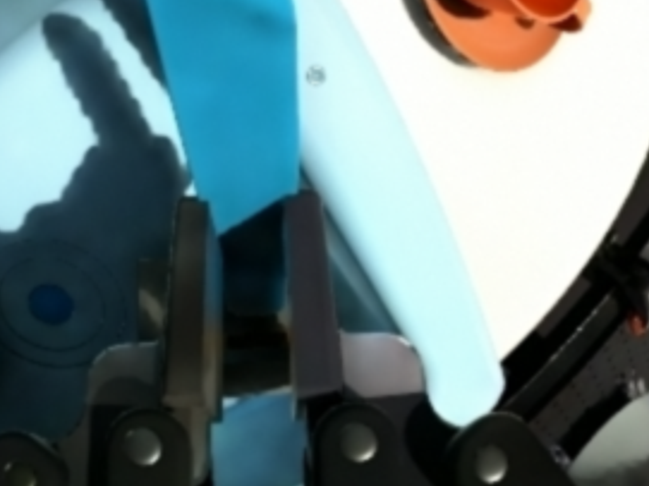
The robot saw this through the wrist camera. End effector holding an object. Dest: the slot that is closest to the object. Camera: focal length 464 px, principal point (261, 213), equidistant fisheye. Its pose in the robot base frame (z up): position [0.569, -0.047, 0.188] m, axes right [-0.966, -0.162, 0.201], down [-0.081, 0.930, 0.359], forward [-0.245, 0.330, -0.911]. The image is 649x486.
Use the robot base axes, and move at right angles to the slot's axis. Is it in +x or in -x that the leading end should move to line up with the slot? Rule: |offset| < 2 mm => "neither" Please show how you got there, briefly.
Move right ≈ 2.6 mm, along [-0.92, 0.11, 0.37]
Move away from the camera ≈ -7.3 mm, along [-0.37, -0.49, -0.79]
x: 2.6 × -0.92 + -7.3 × -0.37 = 0.3 mm
So: neither
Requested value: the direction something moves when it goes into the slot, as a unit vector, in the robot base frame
[-0.09, 0.86, -0.50]
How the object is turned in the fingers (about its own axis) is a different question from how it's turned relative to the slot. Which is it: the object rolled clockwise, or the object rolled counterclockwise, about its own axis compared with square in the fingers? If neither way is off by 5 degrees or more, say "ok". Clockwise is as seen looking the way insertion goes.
ok
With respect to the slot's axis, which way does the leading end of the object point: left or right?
right
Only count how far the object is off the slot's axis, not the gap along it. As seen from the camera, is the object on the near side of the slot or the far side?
far
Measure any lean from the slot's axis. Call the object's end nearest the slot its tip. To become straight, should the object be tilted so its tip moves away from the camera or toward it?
It should be tilted so its tip moves toward the camera.
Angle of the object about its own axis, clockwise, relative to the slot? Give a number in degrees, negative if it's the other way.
+5
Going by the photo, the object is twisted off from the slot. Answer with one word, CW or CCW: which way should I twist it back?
CCW
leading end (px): (257, 311)
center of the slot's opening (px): (257, 340)
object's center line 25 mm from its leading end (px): (251, 272)
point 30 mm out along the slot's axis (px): (277, 286)
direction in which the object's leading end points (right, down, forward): [0.05, 0.56, 0.83]
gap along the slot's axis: 2.4 mm
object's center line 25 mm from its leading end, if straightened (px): (272, 263)
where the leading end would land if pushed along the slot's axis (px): (256, 315)
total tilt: 13 degrees
